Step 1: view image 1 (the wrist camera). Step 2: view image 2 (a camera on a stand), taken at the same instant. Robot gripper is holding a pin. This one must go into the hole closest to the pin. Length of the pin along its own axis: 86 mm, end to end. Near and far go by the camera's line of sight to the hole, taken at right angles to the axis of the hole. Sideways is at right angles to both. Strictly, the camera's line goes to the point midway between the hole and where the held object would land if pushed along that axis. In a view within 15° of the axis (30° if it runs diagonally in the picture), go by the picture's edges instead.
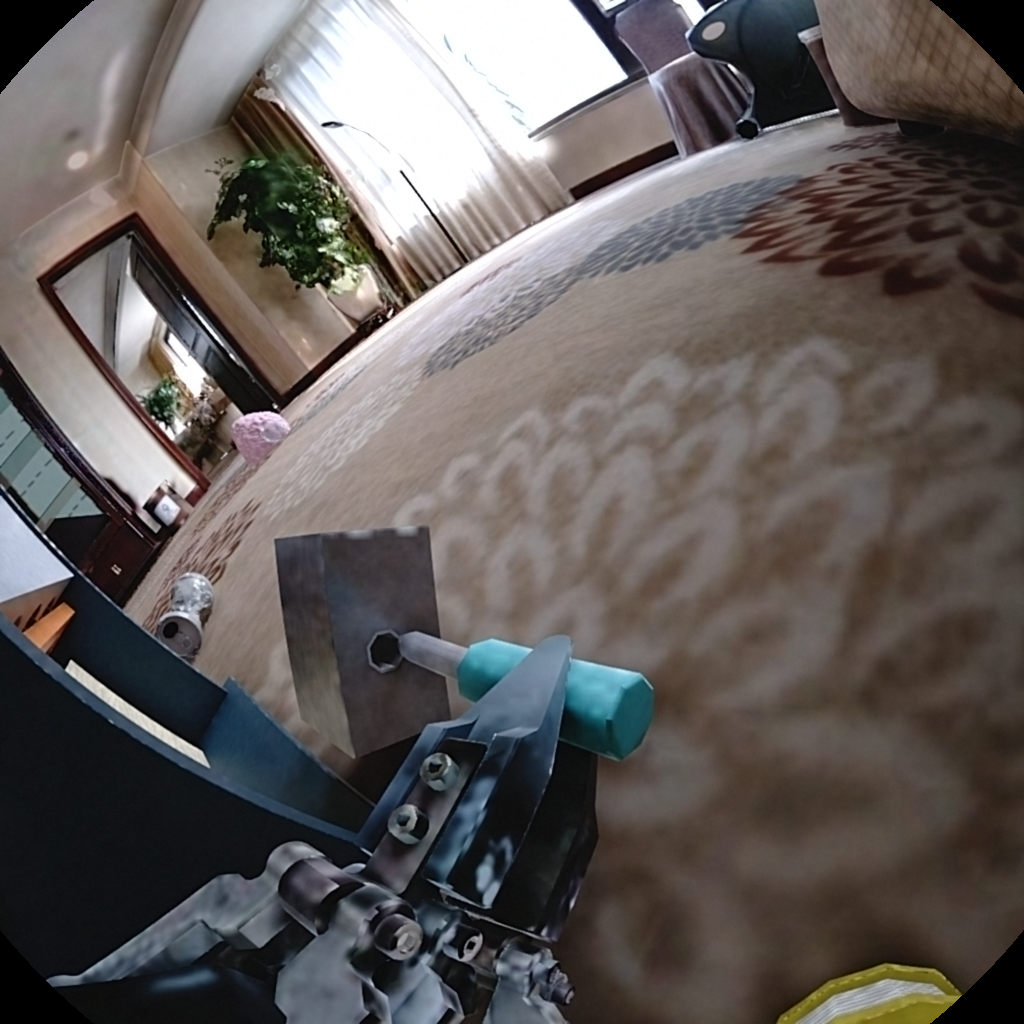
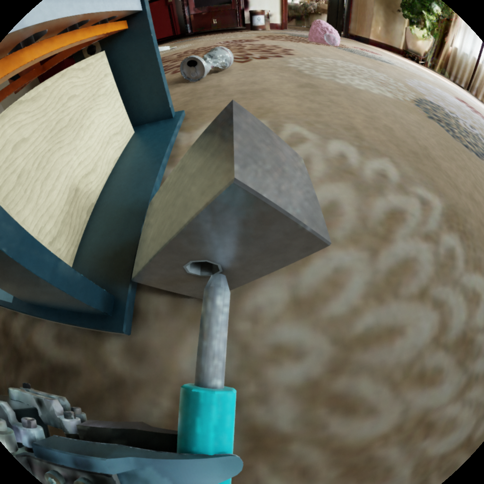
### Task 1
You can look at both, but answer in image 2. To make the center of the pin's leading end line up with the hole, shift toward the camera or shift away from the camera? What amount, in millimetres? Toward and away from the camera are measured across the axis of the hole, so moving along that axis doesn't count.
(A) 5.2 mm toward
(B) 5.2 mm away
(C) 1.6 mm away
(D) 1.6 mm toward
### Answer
D
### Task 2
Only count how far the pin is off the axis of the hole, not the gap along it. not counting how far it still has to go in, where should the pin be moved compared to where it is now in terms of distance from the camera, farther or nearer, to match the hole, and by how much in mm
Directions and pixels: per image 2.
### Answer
nearer, 1.6 mm
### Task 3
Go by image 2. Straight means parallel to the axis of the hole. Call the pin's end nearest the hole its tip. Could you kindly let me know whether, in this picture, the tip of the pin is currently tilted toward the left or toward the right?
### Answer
The tip is tilted toward the right.
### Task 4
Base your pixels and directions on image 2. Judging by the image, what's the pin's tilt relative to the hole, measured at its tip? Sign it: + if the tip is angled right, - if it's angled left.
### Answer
5.0°
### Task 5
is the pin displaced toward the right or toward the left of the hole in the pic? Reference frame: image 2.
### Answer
toward the right
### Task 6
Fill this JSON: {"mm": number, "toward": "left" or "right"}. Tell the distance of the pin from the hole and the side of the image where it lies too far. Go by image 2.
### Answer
{"mm": 6.0, "toward": "right"}
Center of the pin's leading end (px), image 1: [403, 642]
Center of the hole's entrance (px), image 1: [386, 651]
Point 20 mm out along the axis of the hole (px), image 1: [422, 661]
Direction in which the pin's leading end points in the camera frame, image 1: [-0.69, 0.03, 0.72]
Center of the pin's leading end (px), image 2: [219, 275]
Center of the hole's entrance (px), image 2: [203, 268]
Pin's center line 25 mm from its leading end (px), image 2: [212, 343]
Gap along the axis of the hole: 1.8 mm
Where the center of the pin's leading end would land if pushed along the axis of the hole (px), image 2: [219, 271]
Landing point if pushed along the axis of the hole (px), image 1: [400, 641]
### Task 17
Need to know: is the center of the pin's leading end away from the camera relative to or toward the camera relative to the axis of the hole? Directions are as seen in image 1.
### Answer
Away
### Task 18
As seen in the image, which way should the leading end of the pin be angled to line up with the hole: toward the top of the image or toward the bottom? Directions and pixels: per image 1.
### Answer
bottom
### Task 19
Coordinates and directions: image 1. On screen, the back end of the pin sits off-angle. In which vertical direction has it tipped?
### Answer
Down
